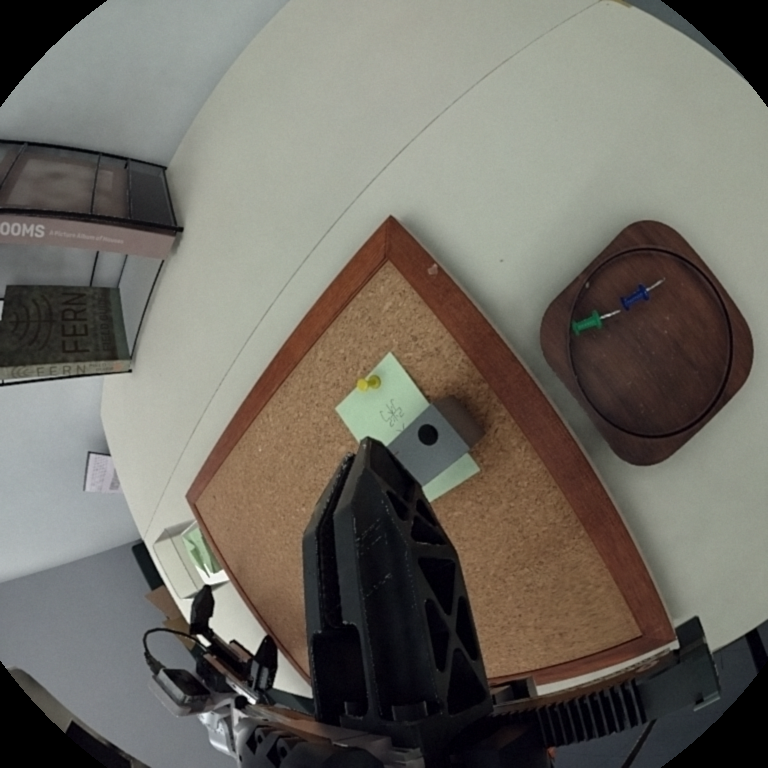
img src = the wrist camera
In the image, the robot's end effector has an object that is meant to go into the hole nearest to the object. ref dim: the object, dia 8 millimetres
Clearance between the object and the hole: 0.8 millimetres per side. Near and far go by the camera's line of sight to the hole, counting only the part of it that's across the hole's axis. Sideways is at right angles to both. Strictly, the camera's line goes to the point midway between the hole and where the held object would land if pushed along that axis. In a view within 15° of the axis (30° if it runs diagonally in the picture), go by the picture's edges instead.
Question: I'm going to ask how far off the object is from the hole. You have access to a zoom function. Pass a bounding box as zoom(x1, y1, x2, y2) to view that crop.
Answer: zoom(370, 380, 470, 480)
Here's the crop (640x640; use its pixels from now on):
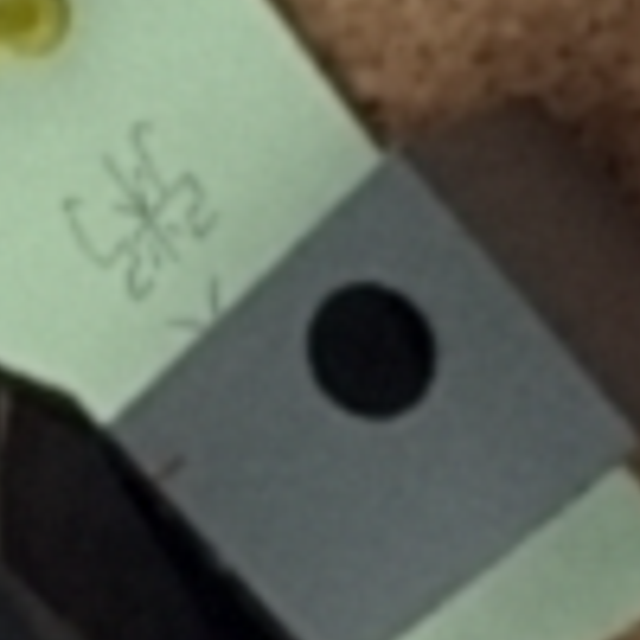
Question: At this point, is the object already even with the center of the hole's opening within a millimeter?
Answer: No
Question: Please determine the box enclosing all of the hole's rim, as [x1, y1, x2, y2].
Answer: [305, 281, 437, 420]
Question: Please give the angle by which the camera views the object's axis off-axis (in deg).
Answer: 34°
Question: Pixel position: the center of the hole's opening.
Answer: (370,351)
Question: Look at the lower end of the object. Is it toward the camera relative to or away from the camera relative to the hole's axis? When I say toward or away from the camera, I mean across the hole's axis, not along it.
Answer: Toward
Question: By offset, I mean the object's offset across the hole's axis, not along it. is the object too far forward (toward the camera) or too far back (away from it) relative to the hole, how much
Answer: too far forward, 2 mm
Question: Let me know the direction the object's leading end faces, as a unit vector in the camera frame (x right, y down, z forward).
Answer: [0.52, -0.12, 0.84]
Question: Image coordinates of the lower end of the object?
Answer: (187,458)
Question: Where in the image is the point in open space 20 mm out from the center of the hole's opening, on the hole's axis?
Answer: (230,433)
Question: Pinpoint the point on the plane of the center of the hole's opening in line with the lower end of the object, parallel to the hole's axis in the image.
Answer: (396,336)
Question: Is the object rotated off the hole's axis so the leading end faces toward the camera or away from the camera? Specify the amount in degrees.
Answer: Toward, 1°
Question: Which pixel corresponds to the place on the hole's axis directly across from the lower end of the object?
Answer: (157,474)
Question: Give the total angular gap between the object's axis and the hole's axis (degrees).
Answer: 1°
